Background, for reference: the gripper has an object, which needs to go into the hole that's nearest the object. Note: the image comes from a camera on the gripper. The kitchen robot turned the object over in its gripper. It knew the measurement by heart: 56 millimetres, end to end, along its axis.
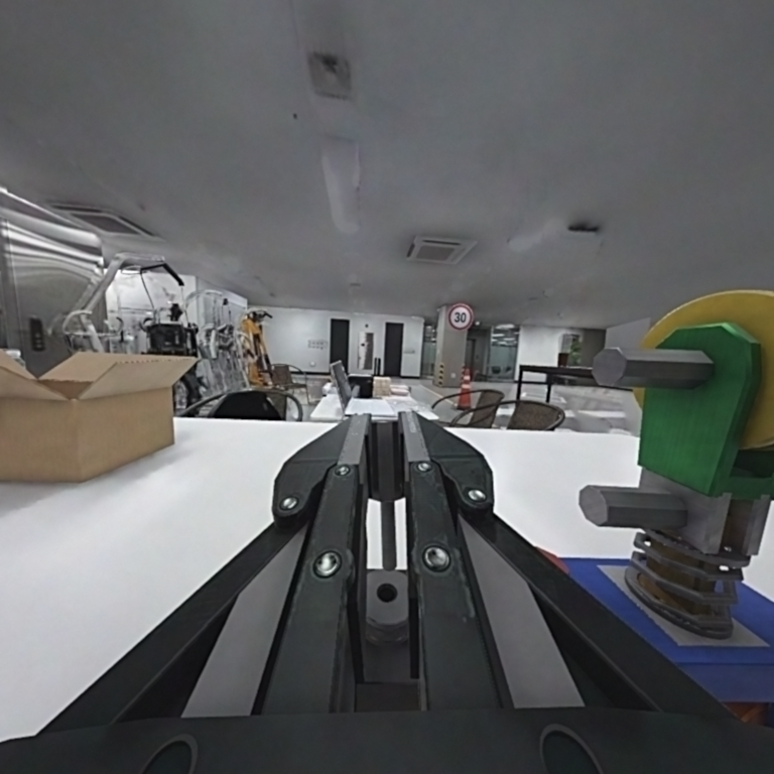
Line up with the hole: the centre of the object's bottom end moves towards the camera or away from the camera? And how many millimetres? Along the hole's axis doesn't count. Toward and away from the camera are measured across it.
Away, 3 mm
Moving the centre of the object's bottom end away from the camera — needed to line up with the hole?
Yes
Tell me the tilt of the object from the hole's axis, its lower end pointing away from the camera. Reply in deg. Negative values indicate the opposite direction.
-16
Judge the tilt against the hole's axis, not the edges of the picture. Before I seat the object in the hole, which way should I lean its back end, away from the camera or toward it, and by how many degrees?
Toward the camera, by 16 degrees.
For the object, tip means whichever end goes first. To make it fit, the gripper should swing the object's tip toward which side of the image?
Left
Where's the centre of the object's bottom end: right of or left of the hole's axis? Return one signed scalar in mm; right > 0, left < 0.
1
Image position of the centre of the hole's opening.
(387,592)
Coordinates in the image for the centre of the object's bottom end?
(389,568)
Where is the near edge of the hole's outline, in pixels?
(386,601)
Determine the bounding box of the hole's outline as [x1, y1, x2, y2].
[378, 584, 396, 601]
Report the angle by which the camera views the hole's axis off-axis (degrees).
44°
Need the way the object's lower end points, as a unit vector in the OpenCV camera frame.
[0.04, 0.99, -0.16]
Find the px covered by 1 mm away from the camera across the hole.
2.3
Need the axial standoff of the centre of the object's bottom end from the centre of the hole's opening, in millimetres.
13 mm
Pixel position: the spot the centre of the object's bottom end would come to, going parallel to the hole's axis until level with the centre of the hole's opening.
(388,599)
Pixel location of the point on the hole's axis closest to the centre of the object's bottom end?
(388,562)
